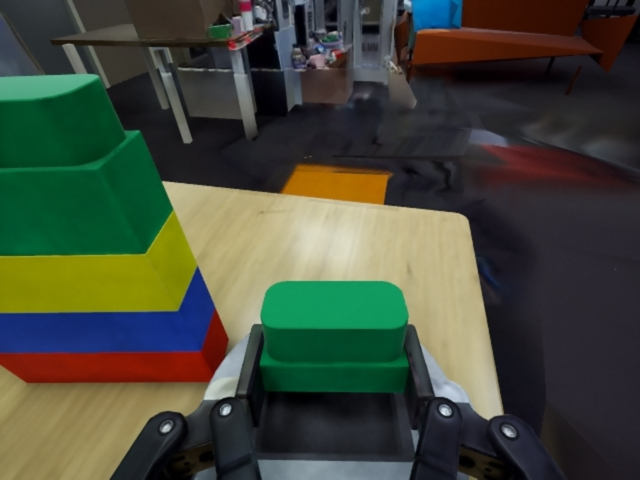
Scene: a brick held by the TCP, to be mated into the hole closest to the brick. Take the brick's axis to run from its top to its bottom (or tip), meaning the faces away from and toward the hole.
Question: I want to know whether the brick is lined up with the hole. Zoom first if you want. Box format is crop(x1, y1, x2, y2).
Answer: crop(230, 230, 480, 480)
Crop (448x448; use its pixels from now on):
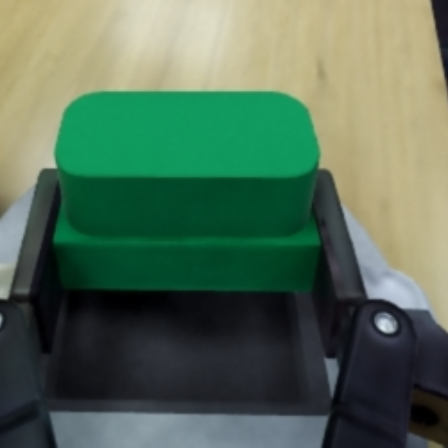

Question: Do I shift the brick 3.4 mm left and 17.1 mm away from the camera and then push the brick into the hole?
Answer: Not yet. That move goes the wrong way. Tilt the brick's top 9° toward the camera, pivoting on its bottom. Move the brick 3.4 mm left and 17.1 mm toward the camera. Then slide it straight in.
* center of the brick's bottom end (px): (186, 235)
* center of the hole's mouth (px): (175, 326)
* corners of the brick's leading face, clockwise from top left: (79, 189), (292, 190), (314, 292), (60, 289)
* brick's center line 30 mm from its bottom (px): (185, 158)
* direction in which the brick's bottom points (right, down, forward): [0.03, 0.84, 0.54]
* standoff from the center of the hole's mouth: 15.6 mm
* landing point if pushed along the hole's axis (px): (186, 262)
